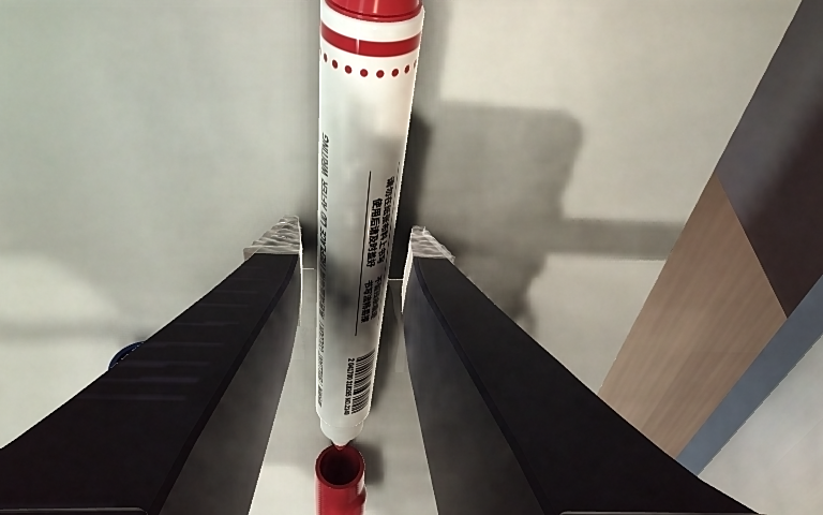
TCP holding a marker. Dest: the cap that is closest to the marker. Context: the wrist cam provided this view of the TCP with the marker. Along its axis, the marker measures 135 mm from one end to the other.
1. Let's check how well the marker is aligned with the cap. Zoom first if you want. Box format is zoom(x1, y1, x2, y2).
zoom(290, 385, 420, 515)
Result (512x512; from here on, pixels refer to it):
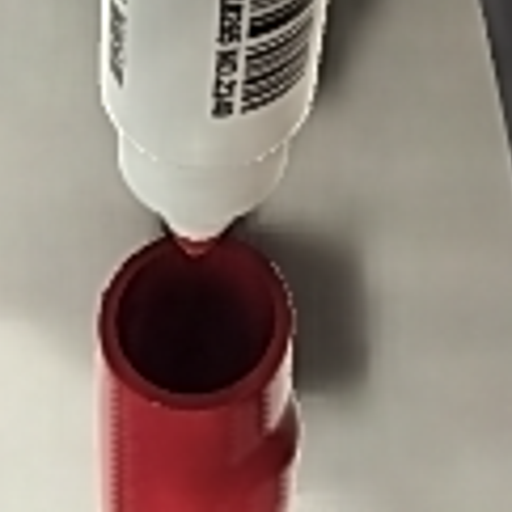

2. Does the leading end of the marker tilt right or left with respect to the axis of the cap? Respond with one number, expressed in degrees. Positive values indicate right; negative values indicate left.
-1

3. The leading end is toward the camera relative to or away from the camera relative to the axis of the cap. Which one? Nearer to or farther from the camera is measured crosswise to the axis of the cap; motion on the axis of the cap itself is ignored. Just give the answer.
Away

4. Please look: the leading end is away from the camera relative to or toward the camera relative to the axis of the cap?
Away

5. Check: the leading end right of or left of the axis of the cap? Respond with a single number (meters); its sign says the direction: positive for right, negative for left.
0.000

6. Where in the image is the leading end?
[195, 247]

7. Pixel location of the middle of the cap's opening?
[195, 318]

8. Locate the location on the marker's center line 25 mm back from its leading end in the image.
[209, 65]

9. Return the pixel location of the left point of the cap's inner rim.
[115, 316]

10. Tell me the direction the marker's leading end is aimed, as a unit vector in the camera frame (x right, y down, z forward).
[-0.12, 0.72, 0.68]

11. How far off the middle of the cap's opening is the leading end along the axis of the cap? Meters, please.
0.007 m

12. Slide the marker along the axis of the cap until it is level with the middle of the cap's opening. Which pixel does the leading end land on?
[193, 291]
